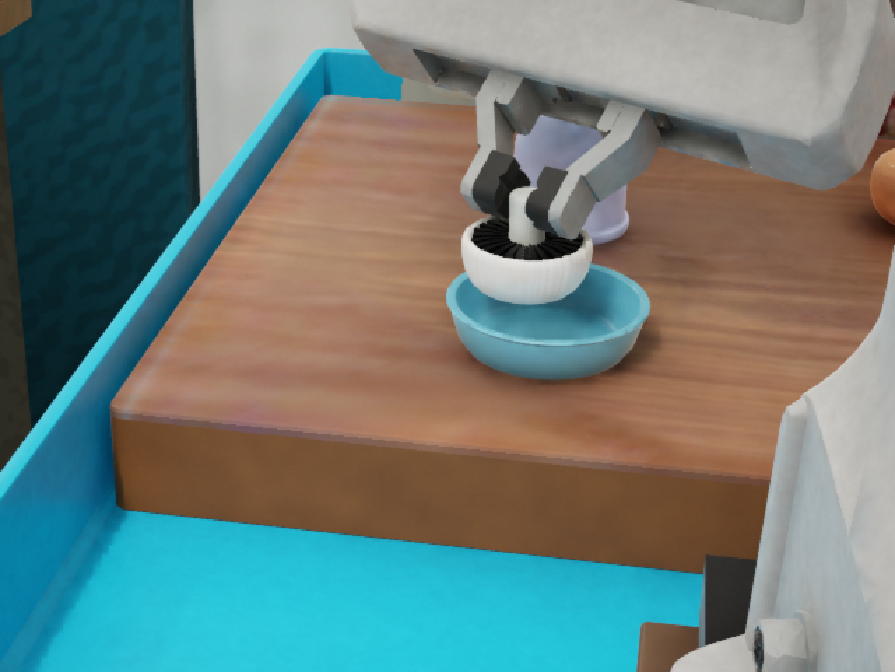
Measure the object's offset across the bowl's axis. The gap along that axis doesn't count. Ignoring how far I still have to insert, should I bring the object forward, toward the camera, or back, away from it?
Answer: I should bring it back.

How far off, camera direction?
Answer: 2.7 mm too close to the camera.

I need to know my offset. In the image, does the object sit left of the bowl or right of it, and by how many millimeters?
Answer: Left of it, 8.6 mm

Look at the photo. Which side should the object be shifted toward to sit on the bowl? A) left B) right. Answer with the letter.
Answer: B

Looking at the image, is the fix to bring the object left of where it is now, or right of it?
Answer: The fix is to bring it right.
